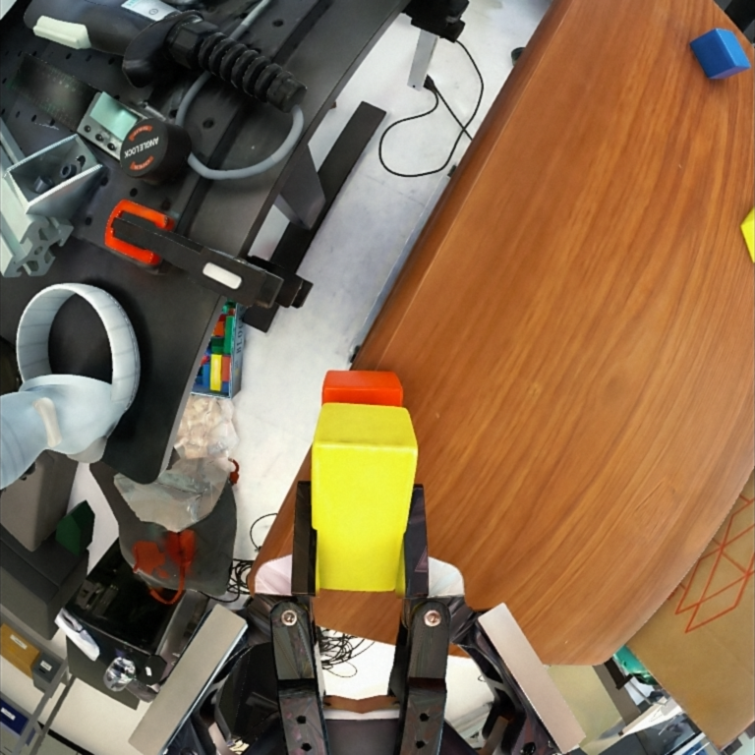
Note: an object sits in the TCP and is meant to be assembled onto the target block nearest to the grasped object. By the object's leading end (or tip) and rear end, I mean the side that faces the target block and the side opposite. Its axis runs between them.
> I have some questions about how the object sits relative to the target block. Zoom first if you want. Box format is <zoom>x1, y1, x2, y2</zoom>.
<zoom>230, 300, 530, 600</zoom>
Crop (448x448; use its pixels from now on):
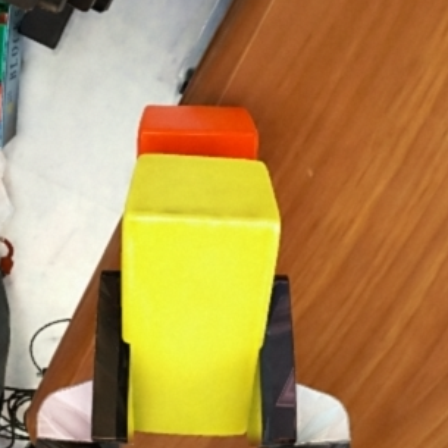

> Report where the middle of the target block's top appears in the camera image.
(193, 244)

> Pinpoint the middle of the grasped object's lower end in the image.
(193, 266)

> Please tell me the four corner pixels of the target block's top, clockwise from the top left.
(135, 129), (259, 132), (244, 339), (137, 338)

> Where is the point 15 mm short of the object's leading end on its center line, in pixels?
(194, 303)

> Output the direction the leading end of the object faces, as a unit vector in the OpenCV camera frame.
[-0.04, -0.31, 0.95]

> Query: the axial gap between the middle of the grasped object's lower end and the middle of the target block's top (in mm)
6.1

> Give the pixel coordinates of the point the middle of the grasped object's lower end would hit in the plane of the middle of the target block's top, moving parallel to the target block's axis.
(193, 255)

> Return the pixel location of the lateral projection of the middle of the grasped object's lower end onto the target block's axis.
(194, 255)

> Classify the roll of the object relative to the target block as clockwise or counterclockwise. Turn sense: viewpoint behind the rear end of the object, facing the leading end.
clockwise

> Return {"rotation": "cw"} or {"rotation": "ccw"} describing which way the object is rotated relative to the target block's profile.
{"rotation": "cw"}

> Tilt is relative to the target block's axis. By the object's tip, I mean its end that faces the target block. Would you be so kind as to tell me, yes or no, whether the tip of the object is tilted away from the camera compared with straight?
No

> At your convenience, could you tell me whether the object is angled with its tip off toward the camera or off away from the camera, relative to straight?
Toward

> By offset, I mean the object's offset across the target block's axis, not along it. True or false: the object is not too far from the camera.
False

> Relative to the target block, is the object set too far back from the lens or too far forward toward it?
Too far back from the lens, 3.1 mm.

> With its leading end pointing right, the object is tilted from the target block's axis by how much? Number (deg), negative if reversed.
1

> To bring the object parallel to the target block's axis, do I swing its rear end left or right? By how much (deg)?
1° right

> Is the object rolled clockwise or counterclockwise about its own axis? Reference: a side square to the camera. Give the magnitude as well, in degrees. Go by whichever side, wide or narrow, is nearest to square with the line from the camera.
4° clockwise
